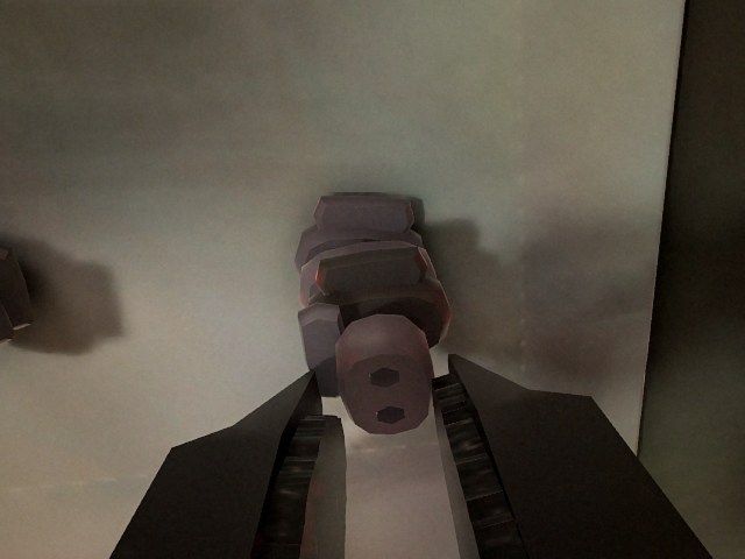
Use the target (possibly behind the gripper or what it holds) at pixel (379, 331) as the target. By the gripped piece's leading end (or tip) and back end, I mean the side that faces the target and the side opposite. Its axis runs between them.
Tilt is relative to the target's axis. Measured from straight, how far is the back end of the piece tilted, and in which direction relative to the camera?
13°, away from the camera

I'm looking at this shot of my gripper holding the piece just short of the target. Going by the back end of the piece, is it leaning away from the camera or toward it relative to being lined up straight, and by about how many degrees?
Away from the camera, 13°

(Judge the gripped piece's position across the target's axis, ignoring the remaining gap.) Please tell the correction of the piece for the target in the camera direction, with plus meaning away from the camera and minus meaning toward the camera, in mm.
-2.9 mm

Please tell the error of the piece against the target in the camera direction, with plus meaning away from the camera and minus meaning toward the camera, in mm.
+2.9 mm

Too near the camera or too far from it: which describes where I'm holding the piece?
Too far from it.
